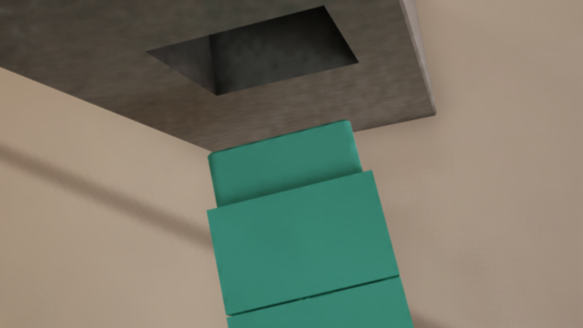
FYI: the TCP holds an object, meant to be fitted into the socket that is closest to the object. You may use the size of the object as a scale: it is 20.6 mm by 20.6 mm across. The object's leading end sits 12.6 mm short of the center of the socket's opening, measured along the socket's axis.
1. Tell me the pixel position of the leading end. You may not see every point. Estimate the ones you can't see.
(286, 155)

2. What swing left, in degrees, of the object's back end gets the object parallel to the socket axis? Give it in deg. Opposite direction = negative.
4

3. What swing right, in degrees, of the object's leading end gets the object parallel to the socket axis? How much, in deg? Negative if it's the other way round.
4

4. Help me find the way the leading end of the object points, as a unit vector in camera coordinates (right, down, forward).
[-0.21, -0.94, 0.28]

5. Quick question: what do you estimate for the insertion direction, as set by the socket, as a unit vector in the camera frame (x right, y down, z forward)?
[-0.14, -0.97, 0.18]

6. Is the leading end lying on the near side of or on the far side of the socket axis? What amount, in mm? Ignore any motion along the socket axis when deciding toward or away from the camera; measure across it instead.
5.3 mm to the far side

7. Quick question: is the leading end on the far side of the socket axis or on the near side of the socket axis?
Far side

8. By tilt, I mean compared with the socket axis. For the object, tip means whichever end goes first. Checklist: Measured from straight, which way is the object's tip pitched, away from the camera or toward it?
The tip is pitched 6° away from the camera.

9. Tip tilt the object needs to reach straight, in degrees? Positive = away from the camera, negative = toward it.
-6°

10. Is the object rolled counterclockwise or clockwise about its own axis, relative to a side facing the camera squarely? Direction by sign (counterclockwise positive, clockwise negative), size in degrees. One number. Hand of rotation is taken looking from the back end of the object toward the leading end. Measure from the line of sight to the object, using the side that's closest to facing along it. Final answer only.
4

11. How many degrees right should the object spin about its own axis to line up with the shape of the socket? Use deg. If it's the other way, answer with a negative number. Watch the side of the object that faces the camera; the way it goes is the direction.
-10

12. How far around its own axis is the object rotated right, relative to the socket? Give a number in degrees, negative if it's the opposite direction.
10

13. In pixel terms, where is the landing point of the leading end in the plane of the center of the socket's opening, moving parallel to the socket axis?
(273, 68)

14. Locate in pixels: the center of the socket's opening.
(261, 57)

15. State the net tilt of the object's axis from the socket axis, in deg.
7
